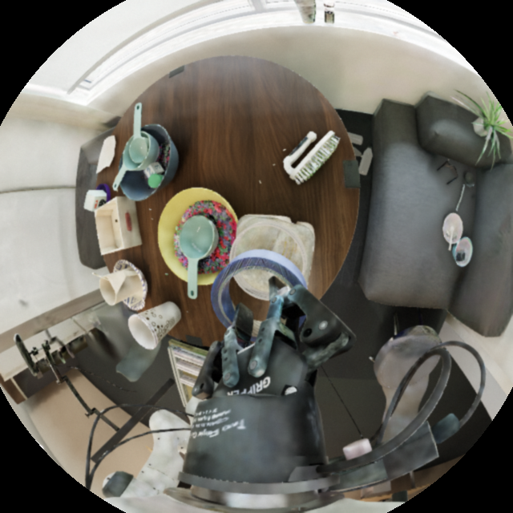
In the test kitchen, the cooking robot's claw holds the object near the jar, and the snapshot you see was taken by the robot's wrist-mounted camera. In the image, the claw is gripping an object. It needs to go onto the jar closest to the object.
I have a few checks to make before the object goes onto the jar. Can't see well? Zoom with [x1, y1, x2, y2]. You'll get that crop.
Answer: [170, 160, 400, 390]
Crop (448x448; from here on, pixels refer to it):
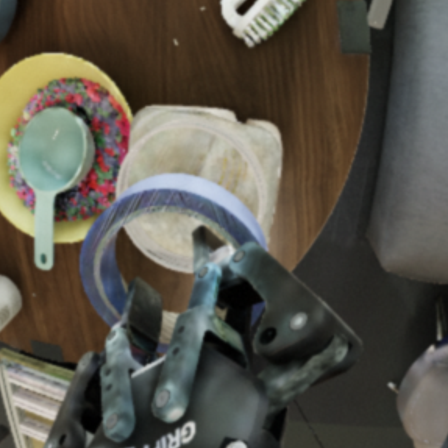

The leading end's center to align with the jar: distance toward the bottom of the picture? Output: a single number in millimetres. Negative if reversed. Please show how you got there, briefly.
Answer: Leading end at [178, 258], jar at [185, 201]
Gap along the axis ≈ 12.9 mm
Pushed straight on, it lands at [184, 250]
Its miss has a component of 49.2 px toward the bottom of the picture
Scale that way ≈ 1.65 px/mm
Offset = 49.2 / 1.65 = 29.8 mm
Answer: -29.8

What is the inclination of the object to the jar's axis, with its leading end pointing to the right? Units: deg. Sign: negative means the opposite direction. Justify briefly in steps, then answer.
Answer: Leading end at [178, 258]
20 mm back along its center line: [172, 277]
If it were straight, that would be at [168, 273]
The difference has a component of 3.5 px to the right
At about 1.9 px/mm, that's 3.5 / 1.9 = 1.8 mm
Its tail end leans asin(1.8 / 20) = 5° that way, so its leading end points to the left
Answer: -5

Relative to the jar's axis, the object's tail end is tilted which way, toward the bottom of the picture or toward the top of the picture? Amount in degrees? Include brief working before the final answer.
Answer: Leading end at [178, 258]
20 mm back along its center line: [172, 277]
If it were straight, that would be at [168, 273]
The difference has a component of 3.5 px toward the bottom of the picture
At about 1.76 px/mm, that's 3.5 / 1.76 = 2.0 mm
Its tail end leans asin(2.0 / 20) = 6° that way, so its leading end points toward the top of the picture
Answer: Down, 6°
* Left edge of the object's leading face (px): [95, 252]
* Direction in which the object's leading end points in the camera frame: [0.19, -0.30, 0.94]
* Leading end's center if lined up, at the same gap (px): [180, 207]
